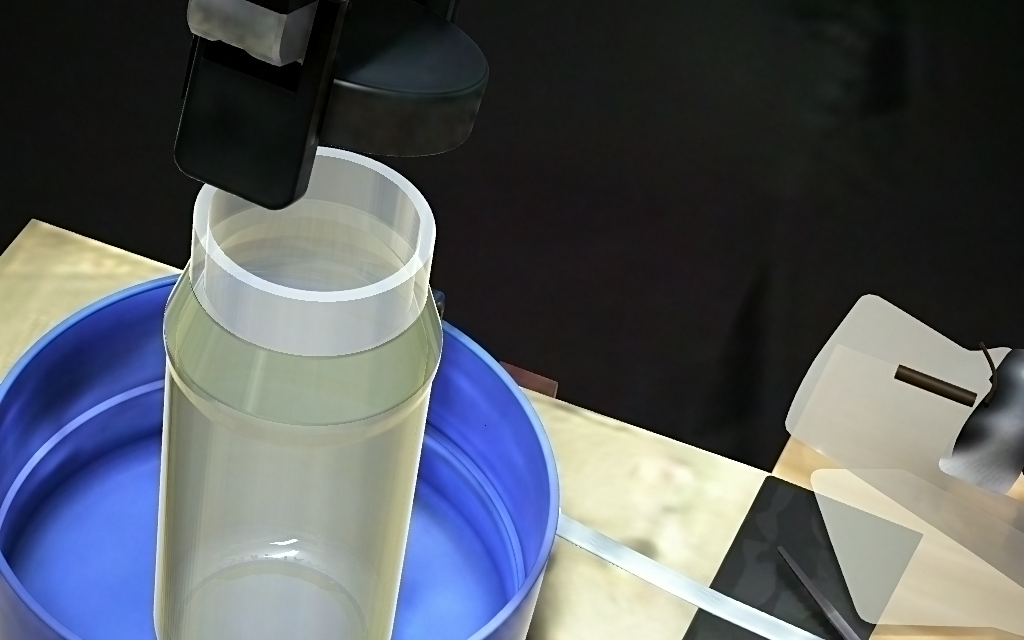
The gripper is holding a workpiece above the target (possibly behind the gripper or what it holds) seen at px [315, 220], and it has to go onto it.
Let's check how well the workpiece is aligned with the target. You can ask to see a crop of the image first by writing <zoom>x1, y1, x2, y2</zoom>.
<zoom>100, 0, 580, 480</zoom>
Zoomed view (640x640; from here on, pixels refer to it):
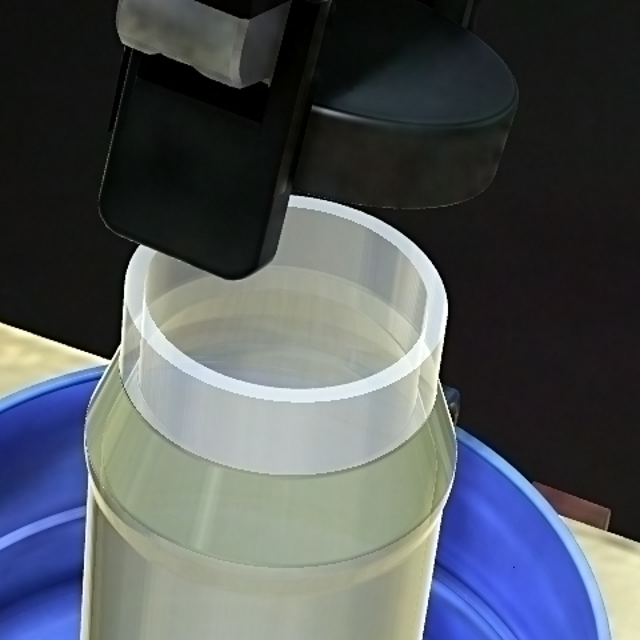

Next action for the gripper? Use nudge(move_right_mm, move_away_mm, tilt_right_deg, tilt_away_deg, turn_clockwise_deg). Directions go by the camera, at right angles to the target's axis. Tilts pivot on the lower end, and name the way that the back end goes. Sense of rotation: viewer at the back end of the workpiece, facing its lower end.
nudge(-0.5, -24.6, -10, -14, 0)
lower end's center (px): (309, 115)
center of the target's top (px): (287, 294)
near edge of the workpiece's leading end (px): (310, 195)
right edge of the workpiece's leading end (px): (495, 168)
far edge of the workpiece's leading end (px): (309, 43)
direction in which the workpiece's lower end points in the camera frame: [-0.30, 0.85, 0.44]
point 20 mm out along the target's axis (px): (300, 167)
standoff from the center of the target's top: 9.7 mm
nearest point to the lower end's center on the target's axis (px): (293, 234)
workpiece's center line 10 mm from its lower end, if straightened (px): (316, 52)
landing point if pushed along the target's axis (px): (303, 175)
